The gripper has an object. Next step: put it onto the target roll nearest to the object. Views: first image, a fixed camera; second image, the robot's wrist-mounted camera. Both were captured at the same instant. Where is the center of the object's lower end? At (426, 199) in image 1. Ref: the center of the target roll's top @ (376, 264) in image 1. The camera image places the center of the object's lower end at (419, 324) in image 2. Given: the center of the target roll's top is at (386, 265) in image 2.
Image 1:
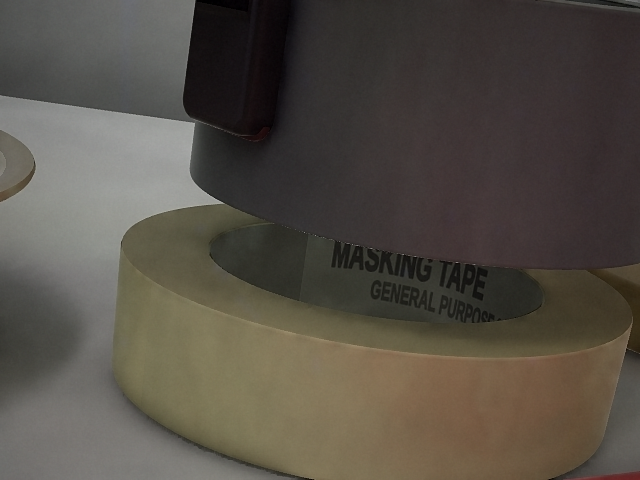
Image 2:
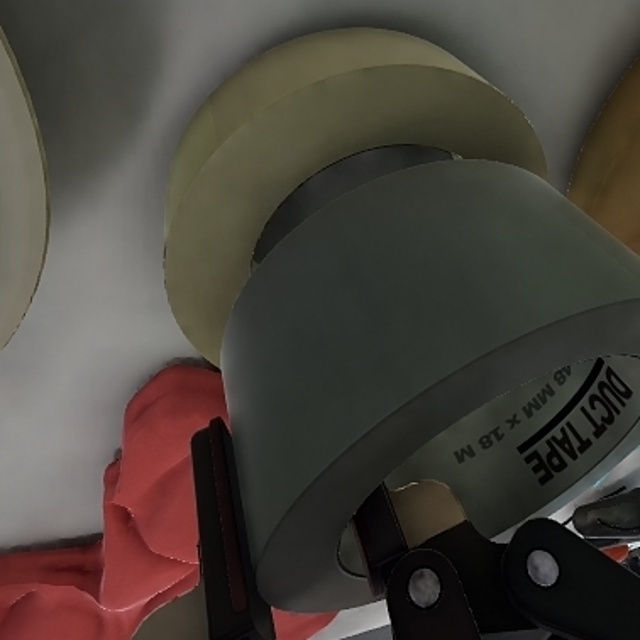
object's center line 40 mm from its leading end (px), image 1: (456, 14)
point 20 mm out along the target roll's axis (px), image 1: (389, 178)
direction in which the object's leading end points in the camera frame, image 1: [-0.14, 0.96, 0.25]
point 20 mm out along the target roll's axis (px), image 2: (413, 311)
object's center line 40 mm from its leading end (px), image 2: (491, 451)
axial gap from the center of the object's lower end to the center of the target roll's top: 17.3 mm
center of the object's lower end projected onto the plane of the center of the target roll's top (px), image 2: (396, 285)
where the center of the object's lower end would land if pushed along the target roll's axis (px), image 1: (414, 275)
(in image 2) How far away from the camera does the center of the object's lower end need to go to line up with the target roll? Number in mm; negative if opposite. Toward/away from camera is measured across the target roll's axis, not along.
-9.8
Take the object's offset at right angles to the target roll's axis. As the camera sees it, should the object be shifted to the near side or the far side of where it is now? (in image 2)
the near side
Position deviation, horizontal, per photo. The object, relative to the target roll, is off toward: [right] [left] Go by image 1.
Right
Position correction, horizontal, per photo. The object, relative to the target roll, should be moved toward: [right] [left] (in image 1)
Left
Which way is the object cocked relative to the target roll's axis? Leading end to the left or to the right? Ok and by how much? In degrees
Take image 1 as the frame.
0°
